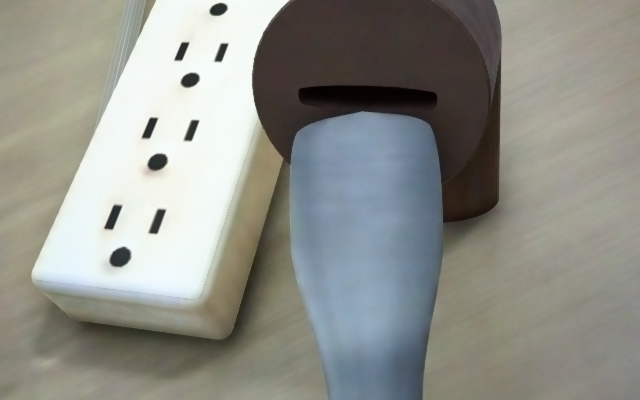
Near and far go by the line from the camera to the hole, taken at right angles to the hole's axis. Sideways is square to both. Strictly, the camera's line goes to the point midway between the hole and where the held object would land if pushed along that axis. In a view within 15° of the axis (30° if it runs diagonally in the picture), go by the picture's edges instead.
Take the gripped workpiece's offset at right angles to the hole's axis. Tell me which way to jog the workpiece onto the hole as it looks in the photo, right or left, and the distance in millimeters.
Left, 0.8 millimeters
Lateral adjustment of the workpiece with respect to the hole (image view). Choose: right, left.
Left
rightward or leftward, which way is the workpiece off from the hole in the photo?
rightward
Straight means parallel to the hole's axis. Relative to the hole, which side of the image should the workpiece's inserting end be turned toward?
Right
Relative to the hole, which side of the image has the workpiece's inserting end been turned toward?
Left
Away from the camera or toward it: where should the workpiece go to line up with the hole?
Away from it
